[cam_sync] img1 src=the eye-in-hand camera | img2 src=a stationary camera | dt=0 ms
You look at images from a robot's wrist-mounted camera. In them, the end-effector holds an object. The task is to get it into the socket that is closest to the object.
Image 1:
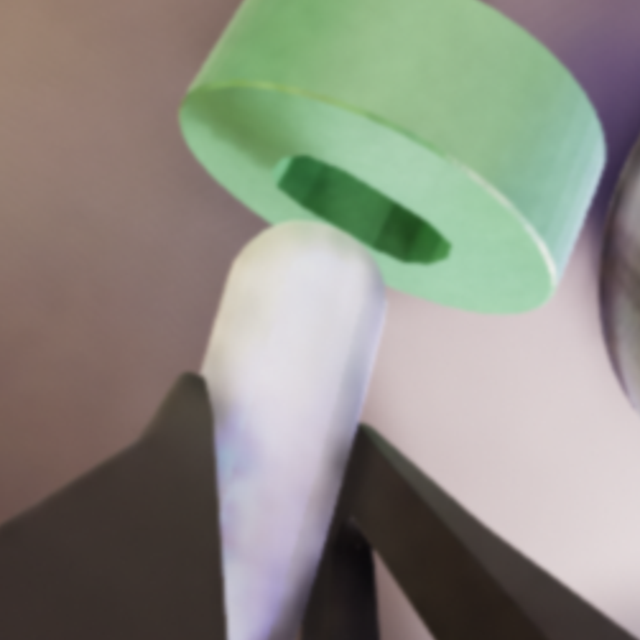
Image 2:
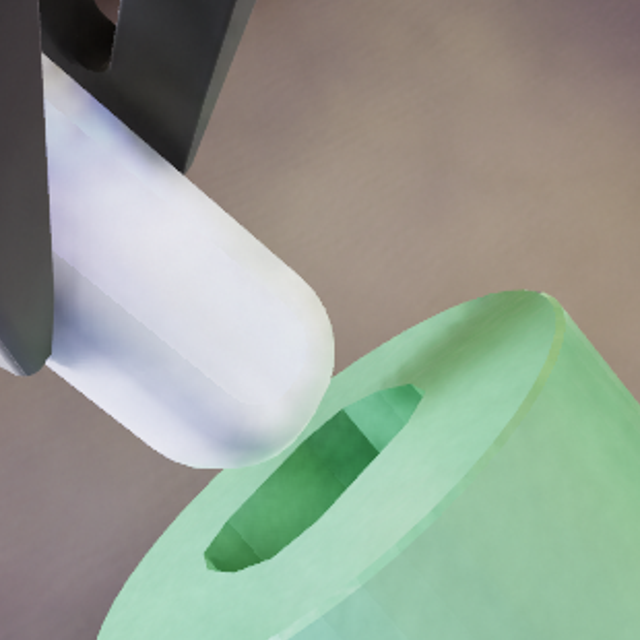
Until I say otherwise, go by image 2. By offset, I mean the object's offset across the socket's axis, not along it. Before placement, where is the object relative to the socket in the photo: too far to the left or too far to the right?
It's too far to the right.
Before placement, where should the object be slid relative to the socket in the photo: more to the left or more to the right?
It should be slid more to the left.
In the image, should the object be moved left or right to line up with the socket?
Left
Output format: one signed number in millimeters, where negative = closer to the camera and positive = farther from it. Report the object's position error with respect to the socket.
2.4
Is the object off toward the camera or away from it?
away
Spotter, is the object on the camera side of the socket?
No
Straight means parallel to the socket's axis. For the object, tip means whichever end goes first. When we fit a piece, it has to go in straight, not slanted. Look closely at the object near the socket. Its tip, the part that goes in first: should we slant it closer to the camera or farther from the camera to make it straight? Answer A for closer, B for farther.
A
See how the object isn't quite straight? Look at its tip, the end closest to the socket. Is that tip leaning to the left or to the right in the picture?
Right
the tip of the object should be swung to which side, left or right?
left
